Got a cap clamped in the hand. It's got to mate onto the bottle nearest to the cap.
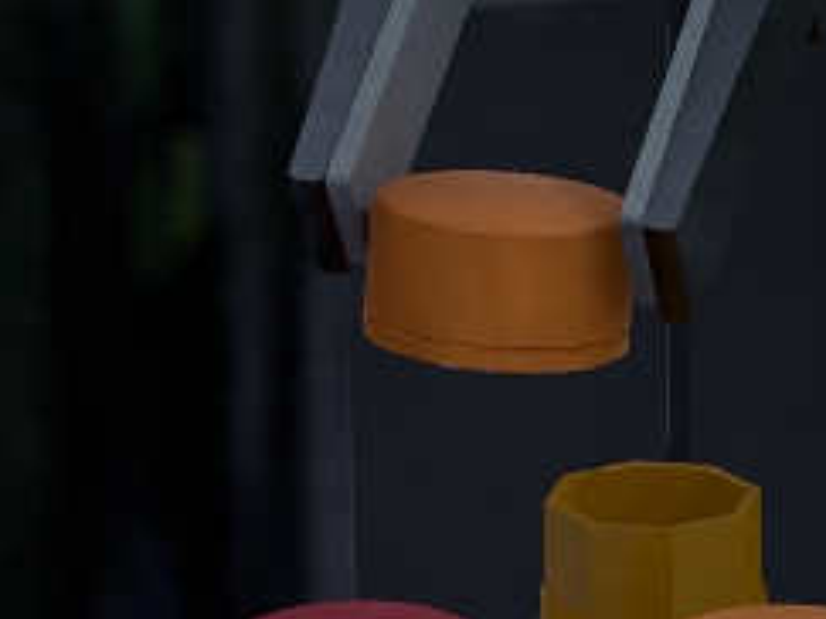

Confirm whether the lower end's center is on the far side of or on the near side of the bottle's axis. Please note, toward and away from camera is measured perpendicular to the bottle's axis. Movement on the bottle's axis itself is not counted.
Near side

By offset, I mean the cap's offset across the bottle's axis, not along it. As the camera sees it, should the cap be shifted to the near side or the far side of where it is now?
the far side

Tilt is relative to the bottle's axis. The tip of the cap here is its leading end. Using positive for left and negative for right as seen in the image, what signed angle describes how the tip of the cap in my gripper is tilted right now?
5°

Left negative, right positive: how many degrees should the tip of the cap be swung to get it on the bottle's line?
5°

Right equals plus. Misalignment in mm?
-19 mm

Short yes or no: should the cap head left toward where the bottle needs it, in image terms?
No

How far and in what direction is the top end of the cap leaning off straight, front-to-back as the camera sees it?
3° away from the camera

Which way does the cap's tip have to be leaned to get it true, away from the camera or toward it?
Away

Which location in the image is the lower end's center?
(495, 341)

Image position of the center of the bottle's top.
(653, 495)

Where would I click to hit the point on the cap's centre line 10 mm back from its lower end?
(501, 260)

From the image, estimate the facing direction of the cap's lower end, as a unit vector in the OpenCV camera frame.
[-0.06, 0.96, 0.27]

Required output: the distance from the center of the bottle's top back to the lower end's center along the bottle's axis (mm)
22

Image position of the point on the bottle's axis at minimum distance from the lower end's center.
(651, 325)

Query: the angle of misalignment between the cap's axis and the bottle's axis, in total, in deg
6

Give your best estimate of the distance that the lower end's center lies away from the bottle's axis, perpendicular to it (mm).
20
